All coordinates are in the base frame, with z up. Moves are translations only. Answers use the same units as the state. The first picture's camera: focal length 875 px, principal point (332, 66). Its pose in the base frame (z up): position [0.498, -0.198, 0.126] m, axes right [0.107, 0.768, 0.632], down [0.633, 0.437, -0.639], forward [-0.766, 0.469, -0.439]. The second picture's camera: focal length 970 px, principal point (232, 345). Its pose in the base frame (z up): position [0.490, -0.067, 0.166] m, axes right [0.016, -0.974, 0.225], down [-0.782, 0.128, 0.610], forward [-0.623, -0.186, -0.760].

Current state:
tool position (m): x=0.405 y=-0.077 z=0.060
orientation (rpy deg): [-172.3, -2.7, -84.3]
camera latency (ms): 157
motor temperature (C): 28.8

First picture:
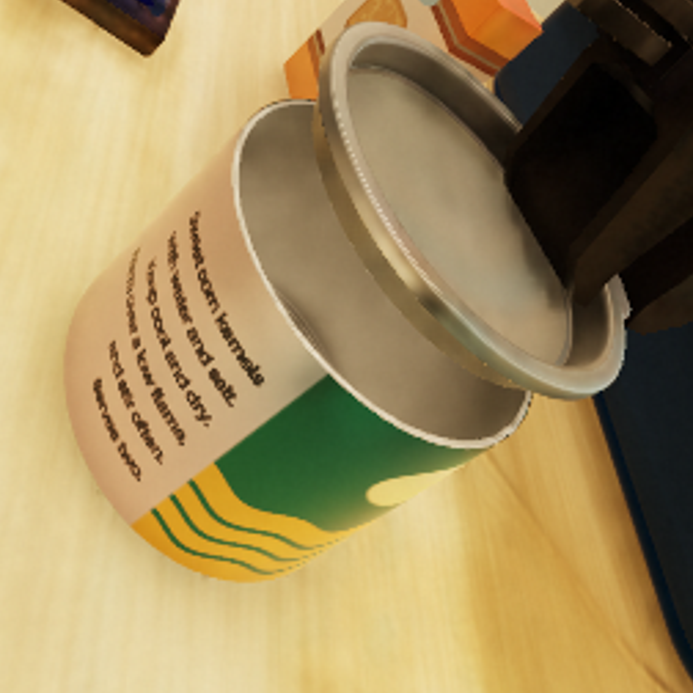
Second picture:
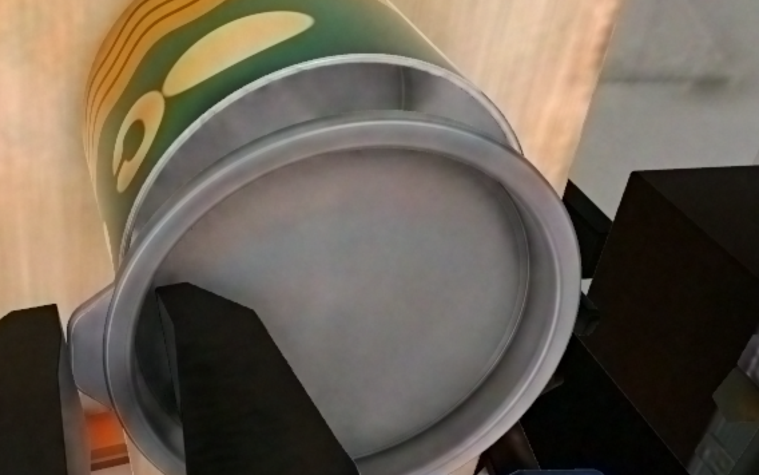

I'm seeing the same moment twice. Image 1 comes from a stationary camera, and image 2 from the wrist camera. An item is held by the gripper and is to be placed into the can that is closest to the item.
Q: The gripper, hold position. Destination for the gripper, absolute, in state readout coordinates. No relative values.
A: x=0.405 y=-0.077 z=0.060
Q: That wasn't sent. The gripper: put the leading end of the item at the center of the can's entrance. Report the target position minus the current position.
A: x=0.002 y=-0.003 z=-0.010
